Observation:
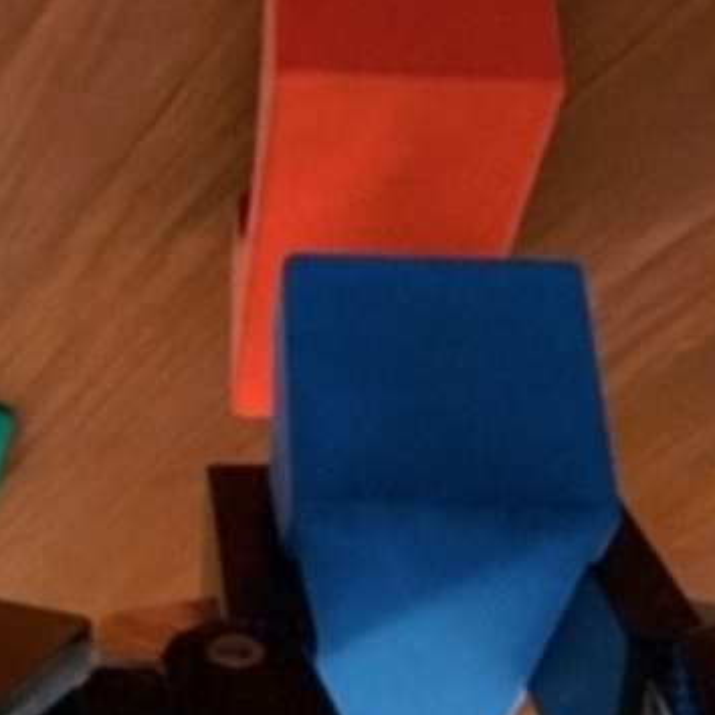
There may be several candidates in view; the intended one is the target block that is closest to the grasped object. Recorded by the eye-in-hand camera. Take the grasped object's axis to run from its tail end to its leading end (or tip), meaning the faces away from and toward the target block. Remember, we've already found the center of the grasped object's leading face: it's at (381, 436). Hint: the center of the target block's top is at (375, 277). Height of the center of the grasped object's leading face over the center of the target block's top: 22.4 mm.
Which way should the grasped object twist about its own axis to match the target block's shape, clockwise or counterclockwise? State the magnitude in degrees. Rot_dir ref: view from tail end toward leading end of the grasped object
counterclockwise, 0.4 degrees

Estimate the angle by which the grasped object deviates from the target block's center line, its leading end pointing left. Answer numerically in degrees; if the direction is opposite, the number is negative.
1.5

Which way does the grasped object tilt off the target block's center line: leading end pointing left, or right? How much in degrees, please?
left, 1.5 degrees

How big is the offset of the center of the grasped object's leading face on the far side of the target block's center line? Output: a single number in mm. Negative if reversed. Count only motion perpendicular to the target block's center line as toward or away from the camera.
0

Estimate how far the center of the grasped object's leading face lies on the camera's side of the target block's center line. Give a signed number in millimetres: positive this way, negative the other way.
0

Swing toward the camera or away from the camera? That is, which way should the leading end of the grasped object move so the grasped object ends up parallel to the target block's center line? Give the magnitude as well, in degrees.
toward, 1.2 degrees

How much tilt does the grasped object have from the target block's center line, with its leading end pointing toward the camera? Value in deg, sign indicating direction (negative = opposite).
-1.2
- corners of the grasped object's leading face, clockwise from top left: (282, 246), (585, 254), (454, 576), (230, 571)
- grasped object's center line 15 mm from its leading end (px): (390, 552)
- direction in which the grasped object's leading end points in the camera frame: [0.01, -0.88, 0.47]
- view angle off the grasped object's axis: 55.1 degrees
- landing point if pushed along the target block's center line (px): (374, 275)
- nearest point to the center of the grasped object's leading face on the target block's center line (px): (382, 437)
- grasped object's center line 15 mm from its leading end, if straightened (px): (386, 554)
